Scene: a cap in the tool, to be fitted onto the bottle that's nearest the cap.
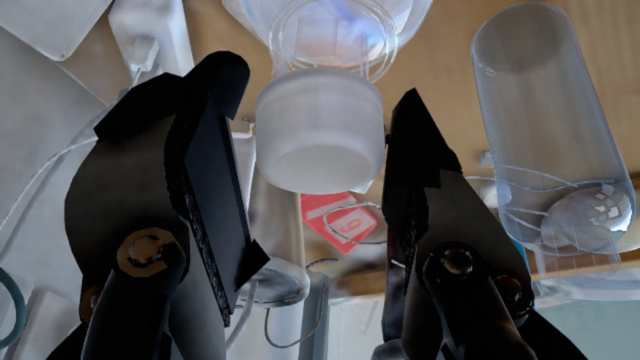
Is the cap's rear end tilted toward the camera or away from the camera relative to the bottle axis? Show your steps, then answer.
Leading end at [319, 105]
10 mm back along its center line: [319, 142]
If it were straight, that would be at [316, 137]
The difference has a component of 4.6 px away from the camera
At about 2.82 px/mm, that's 4.6 / 2.82 = 1.6 mm
Its rear end leans asin(1.6 / 10) = 9° that way, so its leading end points toward the camera
Answer: away

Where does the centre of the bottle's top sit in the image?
[320, 88]

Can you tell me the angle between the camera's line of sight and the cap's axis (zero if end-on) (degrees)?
56°

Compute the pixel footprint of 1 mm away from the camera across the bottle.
3.0

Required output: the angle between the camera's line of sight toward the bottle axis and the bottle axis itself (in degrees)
45°

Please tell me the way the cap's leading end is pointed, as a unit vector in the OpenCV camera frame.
[-0.02, -0.90, 0.44]

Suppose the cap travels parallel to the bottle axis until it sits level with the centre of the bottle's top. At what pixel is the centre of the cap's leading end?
[320, 88]
